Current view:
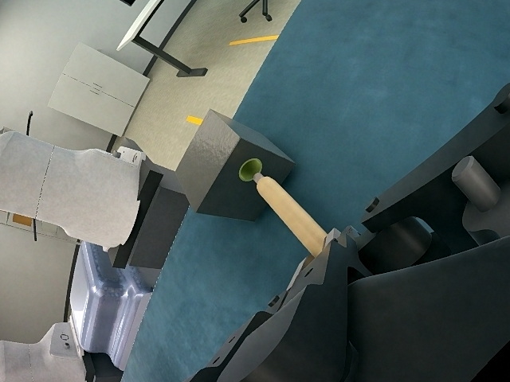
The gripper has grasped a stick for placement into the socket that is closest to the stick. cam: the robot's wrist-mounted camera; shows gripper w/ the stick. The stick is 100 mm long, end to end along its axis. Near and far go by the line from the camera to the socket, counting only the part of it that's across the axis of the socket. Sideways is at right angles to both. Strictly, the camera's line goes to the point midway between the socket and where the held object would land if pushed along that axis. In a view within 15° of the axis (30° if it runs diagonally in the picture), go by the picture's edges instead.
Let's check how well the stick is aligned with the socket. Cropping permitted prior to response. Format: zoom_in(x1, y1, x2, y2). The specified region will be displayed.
zoom_in(220, 140, 320, 240)
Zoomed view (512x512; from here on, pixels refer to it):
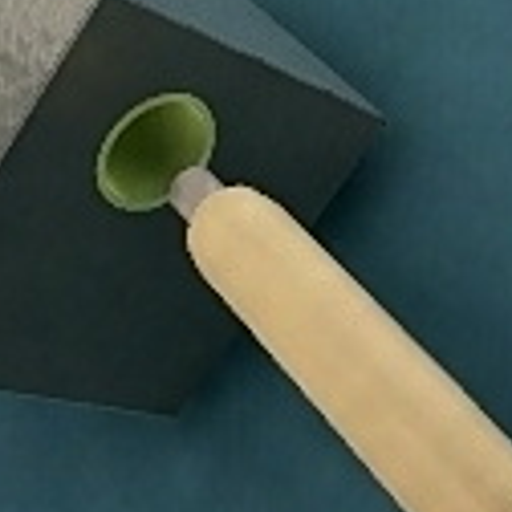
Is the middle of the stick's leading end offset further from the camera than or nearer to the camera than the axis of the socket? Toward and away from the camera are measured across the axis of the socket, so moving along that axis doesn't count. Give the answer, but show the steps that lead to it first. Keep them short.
Leading end at (185, 182), socket at (157, 153)
Gap along the axis ≈ 9.4 mm
Pushed straight in, it lands at (150, 142)
Its miss has a component of 13.1 px nearer to the camera
Scale that way ≈ 5.37 px/mm
Offset = 13.1 / 5.37 = 2.4 mm
Answer: nearer
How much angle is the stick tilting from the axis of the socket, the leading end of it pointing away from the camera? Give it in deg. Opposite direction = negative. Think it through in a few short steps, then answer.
Leading end at (185, 182)
50 mm back along its center line: (442, 461)
If it were straight, that would be at (430, 455)
The difference has a component of 13.8 px further from the camera
At about 4.15 px/mm, that's 13.8 / 4.15 = 3.3 mm
Its tail end leans asin(3.3 / 50) = 4° that way, so its leading end points nearer to the camera
Answer: -4
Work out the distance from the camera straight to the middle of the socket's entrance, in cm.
16.7 cm
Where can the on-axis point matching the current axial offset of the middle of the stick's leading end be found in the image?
(193, 193)
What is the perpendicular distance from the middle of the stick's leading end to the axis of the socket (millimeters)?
2.5 mm
